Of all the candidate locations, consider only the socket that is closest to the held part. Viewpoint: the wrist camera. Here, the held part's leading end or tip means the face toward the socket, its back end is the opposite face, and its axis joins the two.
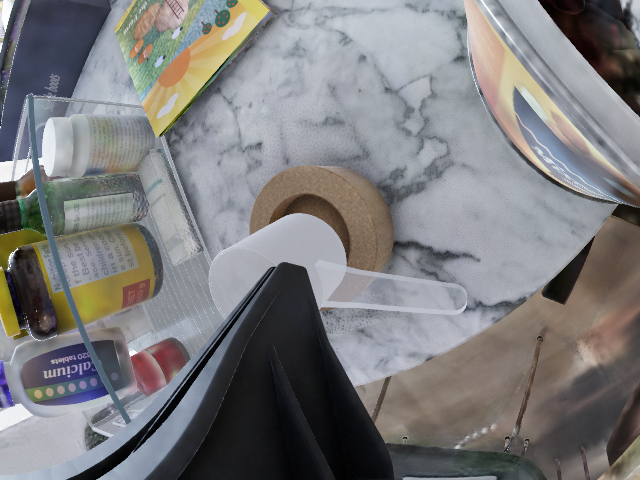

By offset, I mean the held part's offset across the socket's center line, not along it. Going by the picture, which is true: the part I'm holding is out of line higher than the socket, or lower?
lower
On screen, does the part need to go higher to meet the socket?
Yes
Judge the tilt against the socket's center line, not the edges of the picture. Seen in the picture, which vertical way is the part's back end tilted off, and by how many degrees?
Down, 9°
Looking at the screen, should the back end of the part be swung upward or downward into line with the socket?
upward
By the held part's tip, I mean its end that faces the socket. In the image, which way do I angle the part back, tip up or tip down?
Tip down
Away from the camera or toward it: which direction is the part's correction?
Away from the camera.
